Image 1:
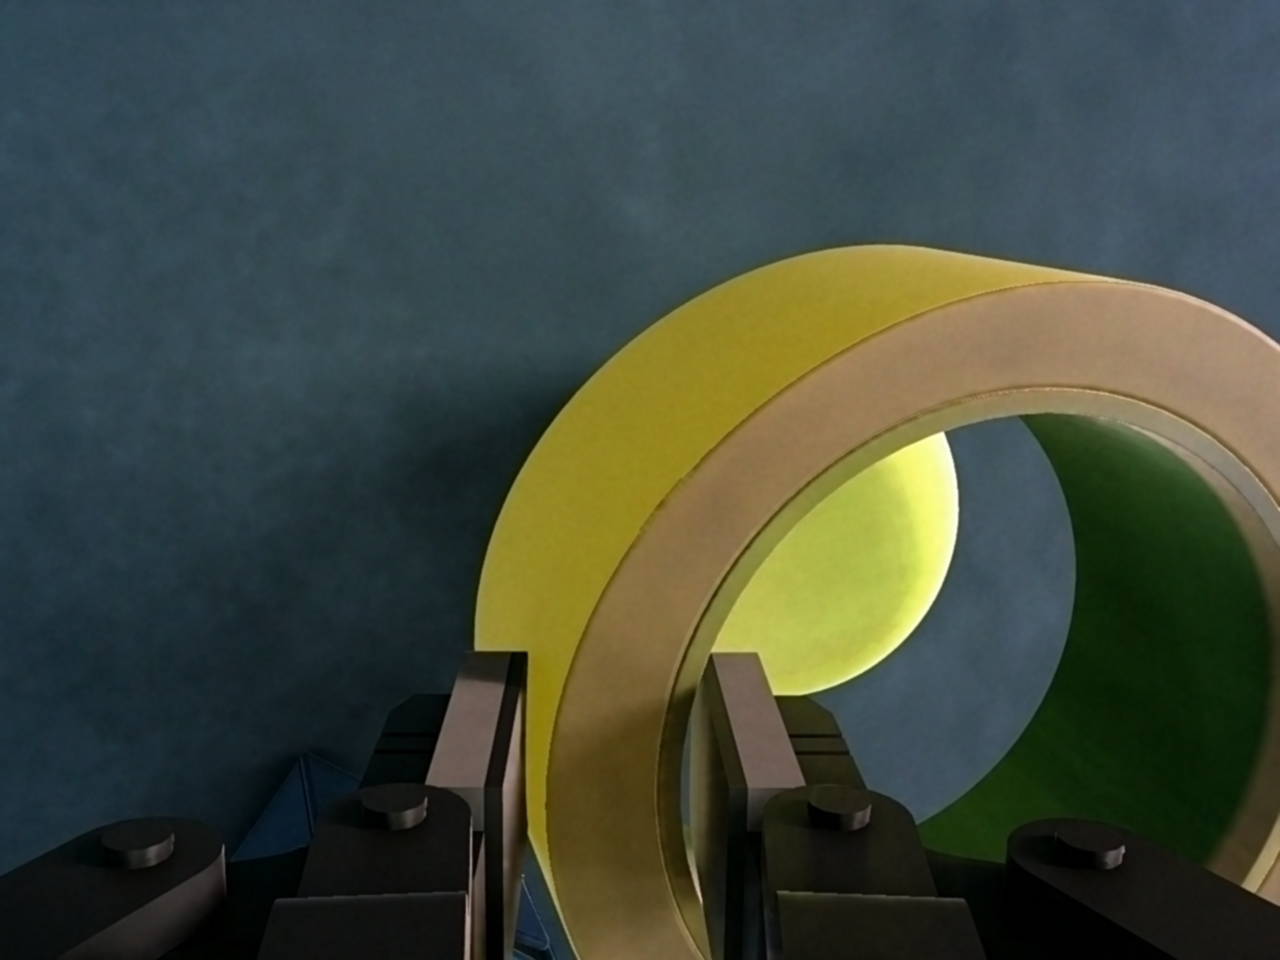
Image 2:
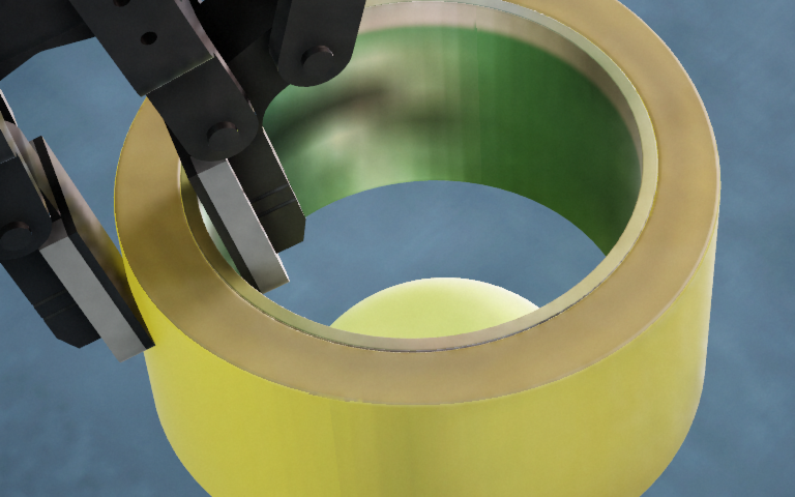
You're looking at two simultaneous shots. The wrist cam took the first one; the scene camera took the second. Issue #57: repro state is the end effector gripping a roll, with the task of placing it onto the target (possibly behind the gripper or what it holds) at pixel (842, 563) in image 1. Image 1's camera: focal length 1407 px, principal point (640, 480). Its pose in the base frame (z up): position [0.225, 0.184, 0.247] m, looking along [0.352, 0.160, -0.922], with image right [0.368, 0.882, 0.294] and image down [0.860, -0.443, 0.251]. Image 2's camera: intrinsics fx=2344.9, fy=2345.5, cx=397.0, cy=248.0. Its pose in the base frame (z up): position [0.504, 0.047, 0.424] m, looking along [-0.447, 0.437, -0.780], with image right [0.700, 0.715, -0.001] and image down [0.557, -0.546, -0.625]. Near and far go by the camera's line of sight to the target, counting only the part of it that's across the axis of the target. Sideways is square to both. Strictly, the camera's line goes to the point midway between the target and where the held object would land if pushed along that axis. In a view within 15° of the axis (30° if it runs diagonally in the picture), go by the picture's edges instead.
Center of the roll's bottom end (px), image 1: (838, 608)
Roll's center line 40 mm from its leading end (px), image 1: (972, 716)
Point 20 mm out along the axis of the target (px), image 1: (905, 608)
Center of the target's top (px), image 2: (447, 345)
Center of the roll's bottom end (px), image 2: (429, 333)
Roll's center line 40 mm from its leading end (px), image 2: (420, 193)
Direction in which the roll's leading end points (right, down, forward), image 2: [0.05, 0.63, 0.77]
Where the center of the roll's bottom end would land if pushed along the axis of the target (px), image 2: (428, 364)
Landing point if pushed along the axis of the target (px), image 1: (810, 585)
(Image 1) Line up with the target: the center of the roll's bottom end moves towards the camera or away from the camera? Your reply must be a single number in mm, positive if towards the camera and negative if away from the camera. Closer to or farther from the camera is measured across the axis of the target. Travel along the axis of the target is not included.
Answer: -2
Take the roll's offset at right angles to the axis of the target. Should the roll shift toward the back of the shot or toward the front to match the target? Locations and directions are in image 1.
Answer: Toward the back
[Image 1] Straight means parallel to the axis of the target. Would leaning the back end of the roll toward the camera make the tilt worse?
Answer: Yes
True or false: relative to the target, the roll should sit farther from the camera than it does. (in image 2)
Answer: True
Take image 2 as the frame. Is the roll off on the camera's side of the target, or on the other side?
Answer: the camera's side
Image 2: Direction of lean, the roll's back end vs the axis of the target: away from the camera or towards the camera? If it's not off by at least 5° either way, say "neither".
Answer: neither
